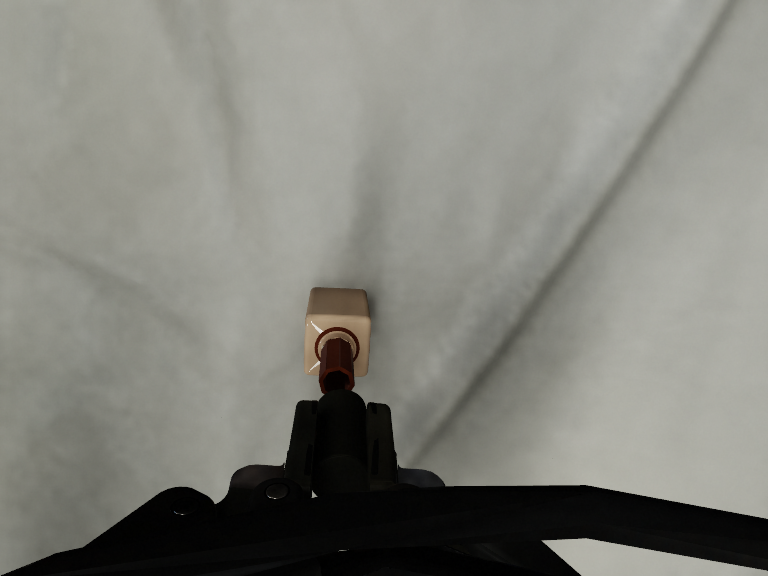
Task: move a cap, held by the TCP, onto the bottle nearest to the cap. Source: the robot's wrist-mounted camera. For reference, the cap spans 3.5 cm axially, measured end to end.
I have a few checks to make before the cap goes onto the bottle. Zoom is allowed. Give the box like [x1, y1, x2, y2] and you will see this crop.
[260, 320, 460, 520]
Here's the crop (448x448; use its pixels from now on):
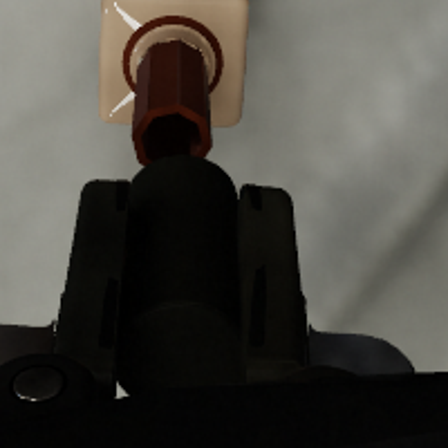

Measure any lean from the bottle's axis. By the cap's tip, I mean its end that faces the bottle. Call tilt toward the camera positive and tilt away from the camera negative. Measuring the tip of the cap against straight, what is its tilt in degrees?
+4°

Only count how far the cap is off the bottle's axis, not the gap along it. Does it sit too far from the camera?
Yes.

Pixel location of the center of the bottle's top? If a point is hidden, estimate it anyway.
(171, 141)

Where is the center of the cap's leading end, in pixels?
(181, 203)

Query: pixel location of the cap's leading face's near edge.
(181, 153)

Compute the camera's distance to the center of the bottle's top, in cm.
19.6 cm

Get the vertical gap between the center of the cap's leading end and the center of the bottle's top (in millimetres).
11.4 mm

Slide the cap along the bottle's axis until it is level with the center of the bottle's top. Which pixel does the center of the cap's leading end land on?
(181, 167)

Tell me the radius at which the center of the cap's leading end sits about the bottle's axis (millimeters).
4.9 mm
